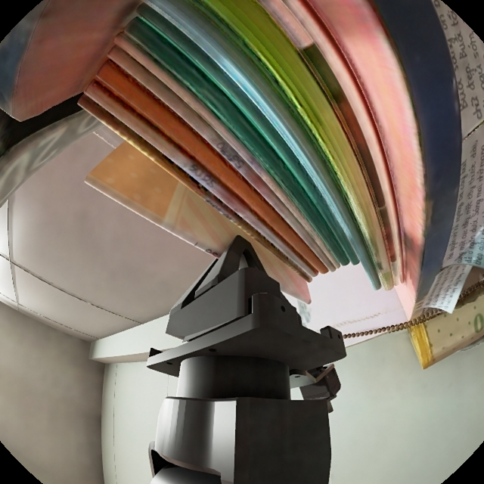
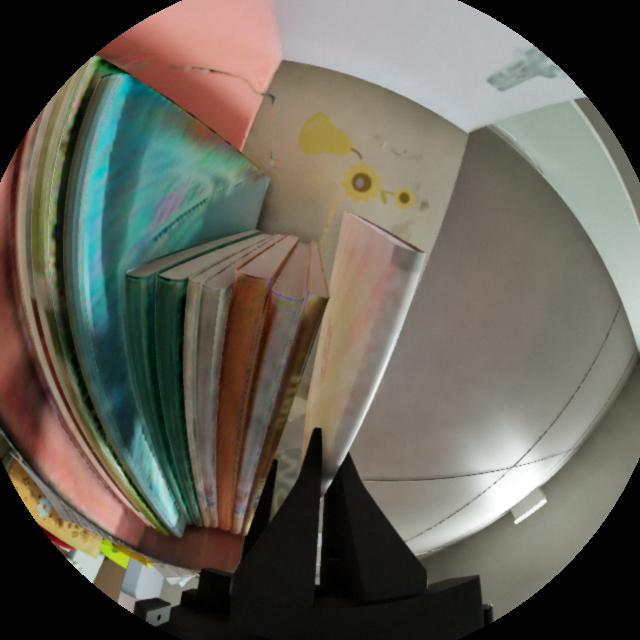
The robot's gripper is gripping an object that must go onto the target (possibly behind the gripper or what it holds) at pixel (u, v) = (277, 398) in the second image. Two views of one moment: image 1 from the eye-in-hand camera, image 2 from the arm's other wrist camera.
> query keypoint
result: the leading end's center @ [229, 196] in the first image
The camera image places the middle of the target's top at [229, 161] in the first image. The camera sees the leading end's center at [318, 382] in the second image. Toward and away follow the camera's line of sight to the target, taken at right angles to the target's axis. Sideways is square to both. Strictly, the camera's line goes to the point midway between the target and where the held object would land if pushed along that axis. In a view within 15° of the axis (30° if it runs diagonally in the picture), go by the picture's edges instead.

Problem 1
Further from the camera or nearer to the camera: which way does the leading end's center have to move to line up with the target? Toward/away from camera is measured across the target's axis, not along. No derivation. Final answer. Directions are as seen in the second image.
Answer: Further

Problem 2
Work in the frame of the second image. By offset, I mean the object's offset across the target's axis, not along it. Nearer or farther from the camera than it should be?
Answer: nearer

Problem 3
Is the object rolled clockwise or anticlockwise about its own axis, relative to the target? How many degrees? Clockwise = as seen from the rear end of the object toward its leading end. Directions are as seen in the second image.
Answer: Anticlockwise, 5°

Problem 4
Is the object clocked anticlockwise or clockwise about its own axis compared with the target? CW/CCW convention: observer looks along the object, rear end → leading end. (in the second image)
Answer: Anticlockwise

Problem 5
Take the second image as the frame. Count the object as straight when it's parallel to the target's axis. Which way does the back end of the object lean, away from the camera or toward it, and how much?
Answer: Toward the camera, 8 degrees.

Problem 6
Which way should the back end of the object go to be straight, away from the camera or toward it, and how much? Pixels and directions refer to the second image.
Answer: Away from the camera, 8 degrees.

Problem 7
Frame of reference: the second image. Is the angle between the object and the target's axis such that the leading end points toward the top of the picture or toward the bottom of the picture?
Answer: Down

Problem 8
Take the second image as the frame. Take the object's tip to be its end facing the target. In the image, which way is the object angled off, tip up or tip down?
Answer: Tip down
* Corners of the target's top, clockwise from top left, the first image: [75, 105], [160, 67], [278, 186], [307, 283]
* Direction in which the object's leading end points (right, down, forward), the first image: [0.67, -0.54, -0.50]
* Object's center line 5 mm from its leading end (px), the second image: [325, 383]
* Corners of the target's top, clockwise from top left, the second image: [318, 240], [334, 298], [246, 536], [266, 416]
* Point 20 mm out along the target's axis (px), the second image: [303, 404]
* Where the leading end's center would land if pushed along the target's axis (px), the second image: [284, 374]
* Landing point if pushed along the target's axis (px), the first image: [248, 182]

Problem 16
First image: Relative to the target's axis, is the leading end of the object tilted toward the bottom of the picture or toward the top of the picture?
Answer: Up

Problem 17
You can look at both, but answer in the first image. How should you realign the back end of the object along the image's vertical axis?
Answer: Tilt it up
